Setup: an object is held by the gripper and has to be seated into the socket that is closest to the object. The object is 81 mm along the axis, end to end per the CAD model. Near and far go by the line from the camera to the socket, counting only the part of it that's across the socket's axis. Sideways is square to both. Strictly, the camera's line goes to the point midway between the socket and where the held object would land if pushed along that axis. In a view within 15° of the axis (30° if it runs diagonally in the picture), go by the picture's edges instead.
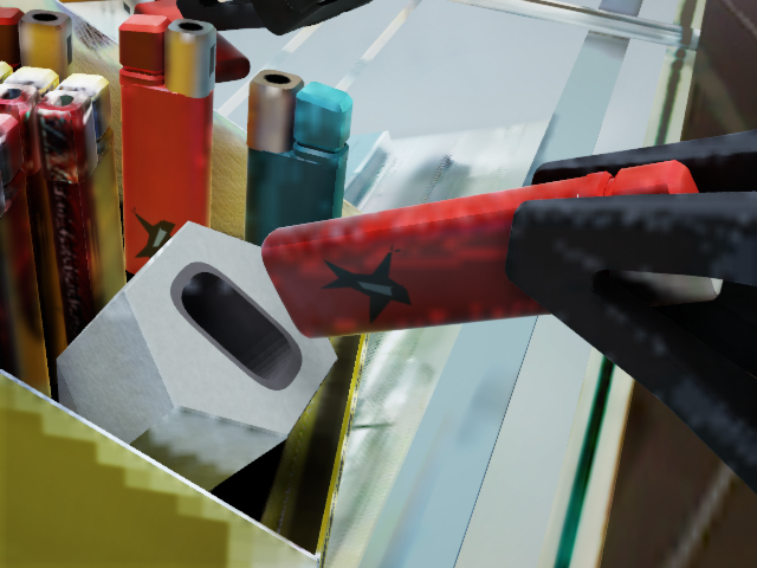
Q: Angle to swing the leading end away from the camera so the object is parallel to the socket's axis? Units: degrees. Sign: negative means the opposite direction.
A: 6
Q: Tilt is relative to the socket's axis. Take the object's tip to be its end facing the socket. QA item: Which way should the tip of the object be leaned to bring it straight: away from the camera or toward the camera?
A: The tip should be leaned 6° away from the camera.
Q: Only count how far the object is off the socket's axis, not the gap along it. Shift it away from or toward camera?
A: Toward
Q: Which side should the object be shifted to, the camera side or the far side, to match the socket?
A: The camera side, 3.0 mm.
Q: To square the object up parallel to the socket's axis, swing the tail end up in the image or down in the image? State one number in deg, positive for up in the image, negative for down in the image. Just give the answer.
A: 26
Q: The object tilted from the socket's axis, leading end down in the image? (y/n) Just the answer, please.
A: no
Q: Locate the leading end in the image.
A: [288, 285]
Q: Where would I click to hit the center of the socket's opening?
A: [238, 325]
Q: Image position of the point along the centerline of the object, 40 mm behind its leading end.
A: [474, 260]
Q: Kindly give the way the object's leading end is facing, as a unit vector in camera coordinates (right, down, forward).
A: [-0.85, 0.11, 0.51]
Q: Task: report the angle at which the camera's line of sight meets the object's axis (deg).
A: 55°
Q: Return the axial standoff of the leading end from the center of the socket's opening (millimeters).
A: 15.3 mm
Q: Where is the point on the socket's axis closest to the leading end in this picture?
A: [278, 291]
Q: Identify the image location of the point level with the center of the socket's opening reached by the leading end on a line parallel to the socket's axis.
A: [247, 319]
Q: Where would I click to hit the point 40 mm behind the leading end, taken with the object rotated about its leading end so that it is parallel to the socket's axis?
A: [414, 179]
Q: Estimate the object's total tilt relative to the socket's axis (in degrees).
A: 27°
